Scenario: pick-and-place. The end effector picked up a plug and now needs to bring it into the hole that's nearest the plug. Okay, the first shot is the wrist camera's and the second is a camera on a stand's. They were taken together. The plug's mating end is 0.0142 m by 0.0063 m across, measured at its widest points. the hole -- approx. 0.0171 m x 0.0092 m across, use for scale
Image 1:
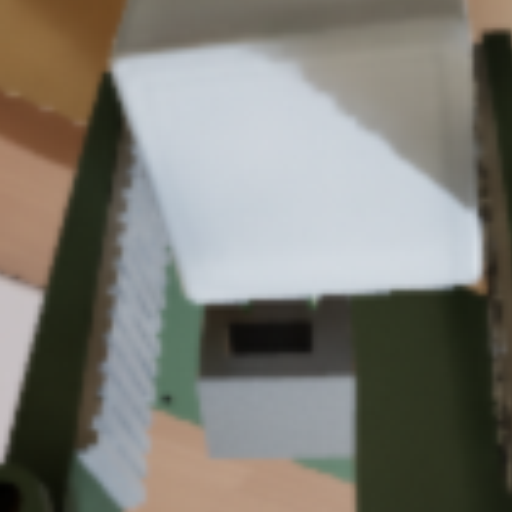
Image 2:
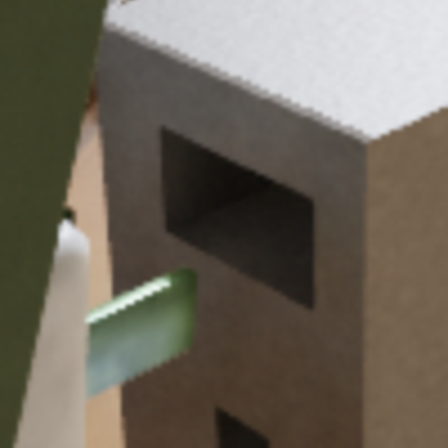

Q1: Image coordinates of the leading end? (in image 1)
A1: [280, 299]

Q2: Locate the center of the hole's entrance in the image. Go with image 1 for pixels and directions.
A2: [268, 337]

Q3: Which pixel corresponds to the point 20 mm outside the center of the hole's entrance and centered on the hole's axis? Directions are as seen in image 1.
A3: [262, 263]

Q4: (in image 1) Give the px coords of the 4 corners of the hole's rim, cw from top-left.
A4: [227, 322], [311, 320], [312, 353], [224, 355]

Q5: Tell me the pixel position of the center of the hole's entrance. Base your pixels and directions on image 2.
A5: [235, 216]

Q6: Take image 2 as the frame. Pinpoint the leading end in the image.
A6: [128, 273]

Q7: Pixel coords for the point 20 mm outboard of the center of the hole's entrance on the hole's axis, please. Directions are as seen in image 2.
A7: [15, 316]

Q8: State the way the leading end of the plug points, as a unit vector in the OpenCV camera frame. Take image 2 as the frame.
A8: [0.77, -0.37, 0.52]

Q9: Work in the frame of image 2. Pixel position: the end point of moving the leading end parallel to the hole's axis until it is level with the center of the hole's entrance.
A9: [212, 235]

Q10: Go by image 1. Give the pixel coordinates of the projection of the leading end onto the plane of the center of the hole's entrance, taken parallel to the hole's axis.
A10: [282, 328]

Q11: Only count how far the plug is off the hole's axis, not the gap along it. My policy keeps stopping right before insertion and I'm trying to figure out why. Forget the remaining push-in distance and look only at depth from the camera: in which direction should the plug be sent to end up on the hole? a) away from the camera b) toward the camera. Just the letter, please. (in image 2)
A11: b

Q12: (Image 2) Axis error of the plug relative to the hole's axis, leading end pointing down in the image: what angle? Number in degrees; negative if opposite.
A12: 0

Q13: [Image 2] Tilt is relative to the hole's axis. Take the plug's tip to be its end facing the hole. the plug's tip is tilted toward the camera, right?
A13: no

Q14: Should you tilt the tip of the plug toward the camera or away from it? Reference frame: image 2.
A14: toward
